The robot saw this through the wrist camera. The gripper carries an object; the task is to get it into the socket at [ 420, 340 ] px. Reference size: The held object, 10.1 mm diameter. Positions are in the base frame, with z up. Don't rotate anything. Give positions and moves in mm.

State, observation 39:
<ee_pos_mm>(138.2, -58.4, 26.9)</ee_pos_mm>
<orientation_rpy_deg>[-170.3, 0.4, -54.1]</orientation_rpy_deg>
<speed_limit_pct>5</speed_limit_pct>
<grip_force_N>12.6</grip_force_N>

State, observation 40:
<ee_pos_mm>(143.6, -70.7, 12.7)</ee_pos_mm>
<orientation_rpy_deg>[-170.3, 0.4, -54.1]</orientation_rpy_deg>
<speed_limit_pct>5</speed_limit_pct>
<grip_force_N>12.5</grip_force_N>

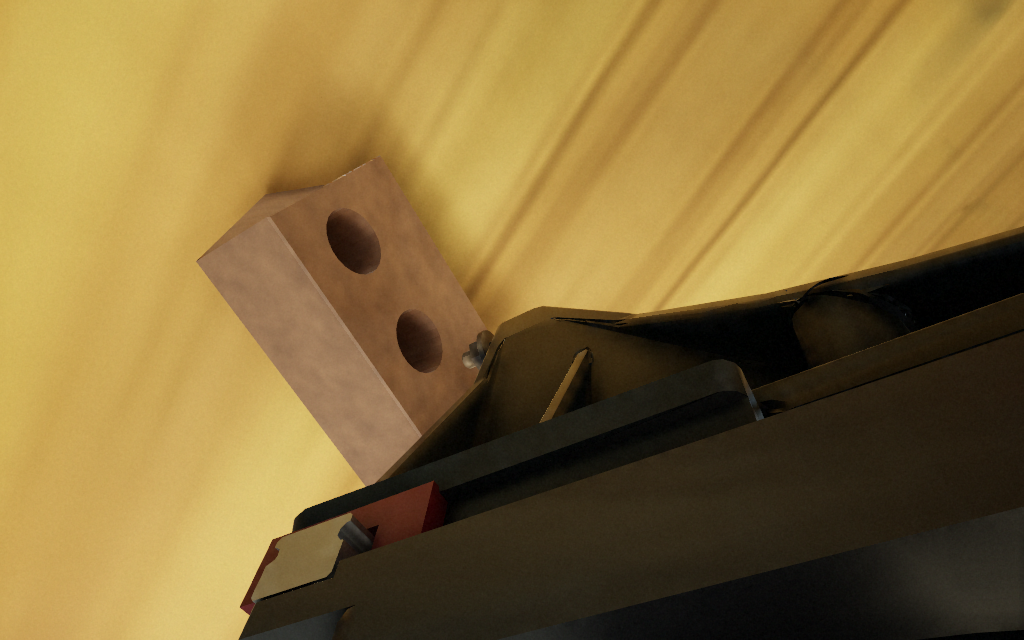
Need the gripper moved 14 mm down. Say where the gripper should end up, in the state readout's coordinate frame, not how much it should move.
(143.6, -70.7, -1.3)
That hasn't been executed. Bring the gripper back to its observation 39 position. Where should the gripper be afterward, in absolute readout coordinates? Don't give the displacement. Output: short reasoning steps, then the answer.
Now at (143.6, -70.7, 12.7)
Move by (-5.4, 12.3, 14.2)
x: 143.6 - 5.4 = 138.2
y: -70.7 + 12.3 = -58.4
z: 12.7 + 14.2 = 26.9
Answer: (138.2, -58.4, 26.9)
